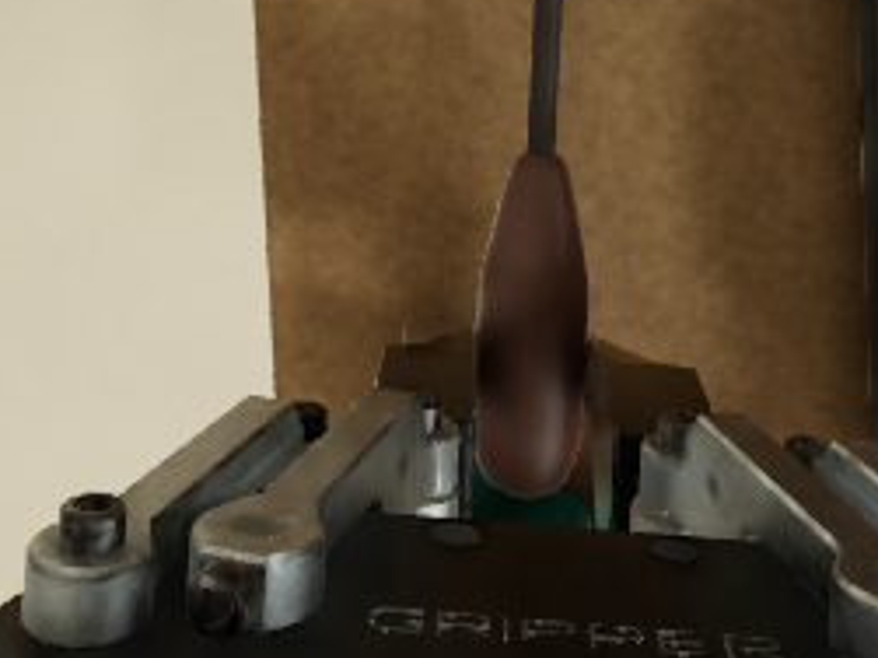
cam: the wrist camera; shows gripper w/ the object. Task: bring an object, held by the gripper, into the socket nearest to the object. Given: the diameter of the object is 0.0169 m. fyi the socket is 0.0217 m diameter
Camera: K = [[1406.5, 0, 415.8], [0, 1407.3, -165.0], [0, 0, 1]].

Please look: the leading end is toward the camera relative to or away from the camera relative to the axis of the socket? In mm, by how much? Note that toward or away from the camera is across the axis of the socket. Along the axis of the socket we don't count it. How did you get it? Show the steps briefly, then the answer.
Leading end at (523, 481), socket at (518, 511)
Gap along the axis ≈ 1.5 mm
Pushed straight in, it lands at (522, 491)
Its miss has a component of 21.1 px away from the camera
Scale that way ≈ 3.46 px/mm
Offset = 21.1 / 3.46 = 6.1 mm
So: away, 6.1 mm
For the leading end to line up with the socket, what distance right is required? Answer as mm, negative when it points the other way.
-0.1
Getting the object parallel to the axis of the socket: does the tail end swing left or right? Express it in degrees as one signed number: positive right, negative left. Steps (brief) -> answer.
Leading end at (523, 481)
50 mm back along its center line: (540, 165)
If it were straight, that would be at (566, 170)
The difference has a component of 26.9 px left
At about 6.58 px/mm, that's 26.9 / 6.58 = 4.1 mm
Its tail end leans asin(4.1 / 50) = 5° that way, so its leading end points right
So: 5
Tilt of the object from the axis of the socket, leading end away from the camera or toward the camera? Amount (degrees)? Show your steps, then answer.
If it were straight, the object would be seen about 62° from end-on
It's seen about 63° from end-on
Its tail end leans 63 - 62 = 1° away from the camera, so its leading end points toward the camera
So: toward, 1 deg
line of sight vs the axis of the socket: 61 deg
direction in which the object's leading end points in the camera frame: [-0.05, 1.00, 0.05]
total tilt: 5 deg
